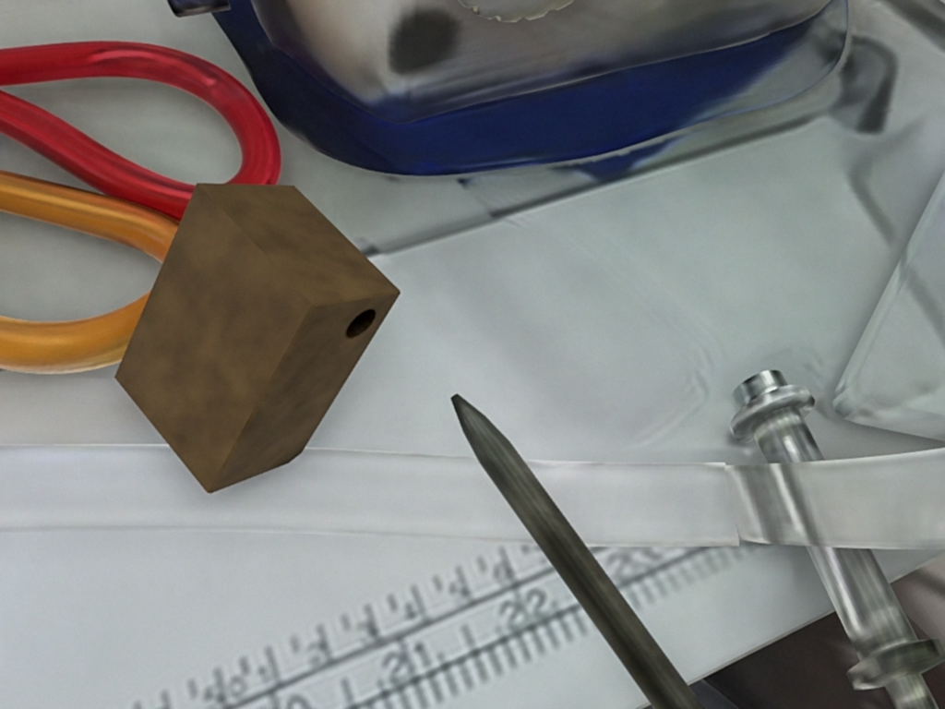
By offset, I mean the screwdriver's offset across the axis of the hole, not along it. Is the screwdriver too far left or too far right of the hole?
right
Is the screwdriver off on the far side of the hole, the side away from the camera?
No
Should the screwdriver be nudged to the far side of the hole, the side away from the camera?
Yes
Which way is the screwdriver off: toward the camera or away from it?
Toward the camera, 4.9 mm.
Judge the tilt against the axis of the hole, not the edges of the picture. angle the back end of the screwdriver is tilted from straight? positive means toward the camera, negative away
-4°
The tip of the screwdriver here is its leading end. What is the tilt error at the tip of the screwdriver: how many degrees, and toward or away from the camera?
4° toward the camera
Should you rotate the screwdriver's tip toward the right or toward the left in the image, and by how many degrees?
Toward the left, 9°
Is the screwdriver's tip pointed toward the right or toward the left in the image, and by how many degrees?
Toward the right, 9°
